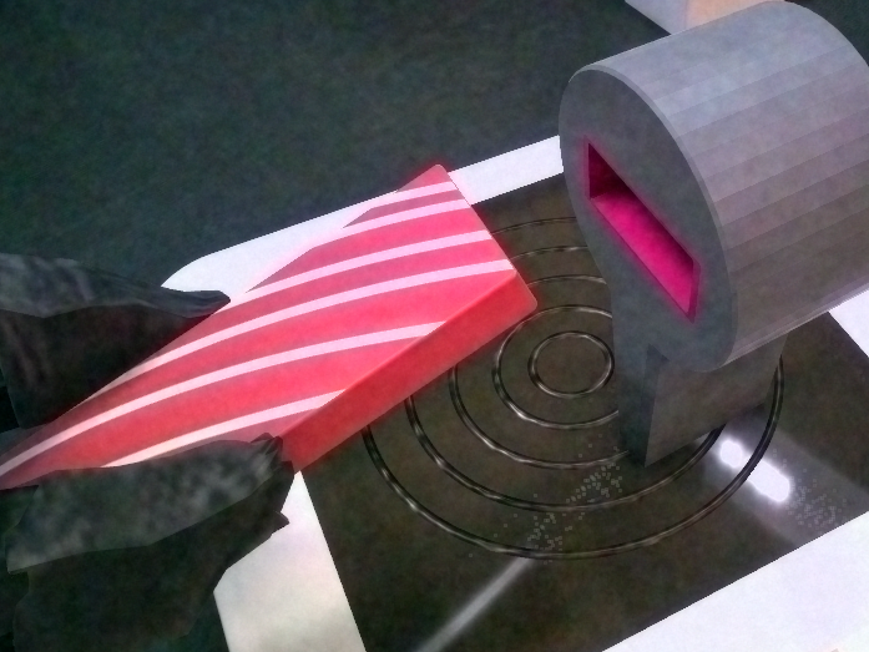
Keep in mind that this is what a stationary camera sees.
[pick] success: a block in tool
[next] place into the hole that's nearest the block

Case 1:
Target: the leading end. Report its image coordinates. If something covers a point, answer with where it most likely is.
(490, 231)
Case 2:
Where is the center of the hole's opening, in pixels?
(637, 227)
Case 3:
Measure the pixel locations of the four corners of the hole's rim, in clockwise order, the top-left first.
(588, 141), (694, 260), (688, 315), (589, 198)
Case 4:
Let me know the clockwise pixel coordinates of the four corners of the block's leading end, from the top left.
(439, 160), (522, 271), (543, 305), (463, 198)
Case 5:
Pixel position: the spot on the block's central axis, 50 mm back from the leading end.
(191, 434)
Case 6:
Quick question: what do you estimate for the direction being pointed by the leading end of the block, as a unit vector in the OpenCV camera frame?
[0.81, -0.57, 0.10]
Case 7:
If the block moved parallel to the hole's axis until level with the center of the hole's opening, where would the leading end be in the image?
(595, 188)
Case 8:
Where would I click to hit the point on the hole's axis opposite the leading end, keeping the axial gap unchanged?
(528, 275)
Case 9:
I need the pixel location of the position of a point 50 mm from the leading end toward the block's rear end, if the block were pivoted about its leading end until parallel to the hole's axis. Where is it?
(134, 381)
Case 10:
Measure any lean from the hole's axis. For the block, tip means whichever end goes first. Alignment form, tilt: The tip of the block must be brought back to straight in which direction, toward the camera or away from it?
The tip must be brought back 13° away from the camera.
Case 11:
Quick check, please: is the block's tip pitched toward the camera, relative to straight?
Yes
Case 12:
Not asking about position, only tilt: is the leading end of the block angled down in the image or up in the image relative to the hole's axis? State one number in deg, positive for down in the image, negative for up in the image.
-11
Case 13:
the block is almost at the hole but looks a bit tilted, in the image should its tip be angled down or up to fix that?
its tip should be angled down.
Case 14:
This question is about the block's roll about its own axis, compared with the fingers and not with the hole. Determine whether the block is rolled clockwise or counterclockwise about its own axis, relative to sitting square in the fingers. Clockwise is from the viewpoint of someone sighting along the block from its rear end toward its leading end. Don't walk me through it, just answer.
clockwise
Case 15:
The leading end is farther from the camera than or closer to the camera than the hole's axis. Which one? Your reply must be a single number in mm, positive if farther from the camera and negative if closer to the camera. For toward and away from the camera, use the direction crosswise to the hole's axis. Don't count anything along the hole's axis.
9
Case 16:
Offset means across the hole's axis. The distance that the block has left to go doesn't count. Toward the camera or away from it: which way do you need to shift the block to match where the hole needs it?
Toward
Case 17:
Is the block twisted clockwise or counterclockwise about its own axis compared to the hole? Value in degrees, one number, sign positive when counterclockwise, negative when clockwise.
-1
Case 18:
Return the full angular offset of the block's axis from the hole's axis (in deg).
17°
